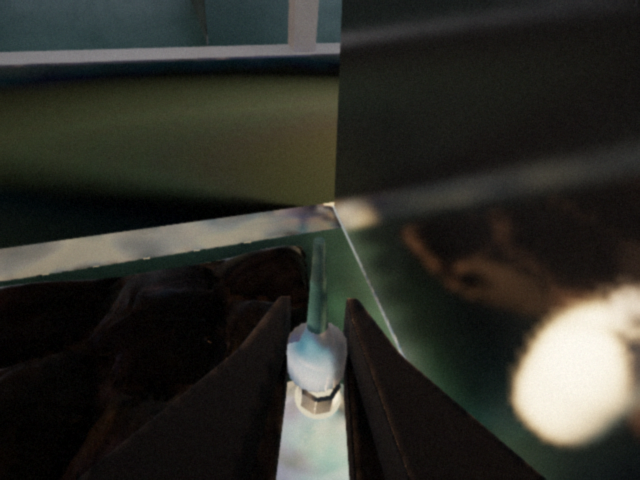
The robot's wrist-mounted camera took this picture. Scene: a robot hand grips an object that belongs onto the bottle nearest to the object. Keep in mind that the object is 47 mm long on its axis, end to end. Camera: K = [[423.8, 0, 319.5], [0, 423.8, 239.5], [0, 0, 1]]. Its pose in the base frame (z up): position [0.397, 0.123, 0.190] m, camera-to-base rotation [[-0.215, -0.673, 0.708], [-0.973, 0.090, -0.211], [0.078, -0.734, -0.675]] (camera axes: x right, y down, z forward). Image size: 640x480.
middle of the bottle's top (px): (319, 382)
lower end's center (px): (316, 365)
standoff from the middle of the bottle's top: 12.3 mm
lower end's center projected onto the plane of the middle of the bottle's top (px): (313, 387)
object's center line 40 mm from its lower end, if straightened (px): (330, 262)
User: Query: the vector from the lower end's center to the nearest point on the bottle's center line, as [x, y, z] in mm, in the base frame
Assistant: [1.2, -2.3, 0.0]
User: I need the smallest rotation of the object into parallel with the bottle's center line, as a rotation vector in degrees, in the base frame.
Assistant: [4, 0, 0]
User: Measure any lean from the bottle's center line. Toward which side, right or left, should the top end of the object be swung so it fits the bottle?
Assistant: right
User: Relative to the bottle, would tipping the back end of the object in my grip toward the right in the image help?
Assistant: Yes
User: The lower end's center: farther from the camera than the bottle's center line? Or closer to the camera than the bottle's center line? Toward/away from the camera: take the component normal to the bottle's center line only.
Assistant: closer
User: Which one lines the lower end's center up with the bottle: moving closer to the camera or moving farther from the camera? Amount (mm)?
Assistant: farther, 1.9 mm
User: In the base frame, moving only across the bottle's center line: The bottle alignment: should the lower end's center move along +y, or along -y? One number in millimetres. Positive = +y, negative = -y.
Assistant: -2.3
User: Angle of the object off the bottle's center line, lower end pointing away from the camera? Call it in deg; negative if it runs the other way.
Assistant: 1.0
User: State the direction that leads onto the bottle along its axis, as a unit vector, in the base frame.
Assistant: [0.00, 0.00, -1.00]
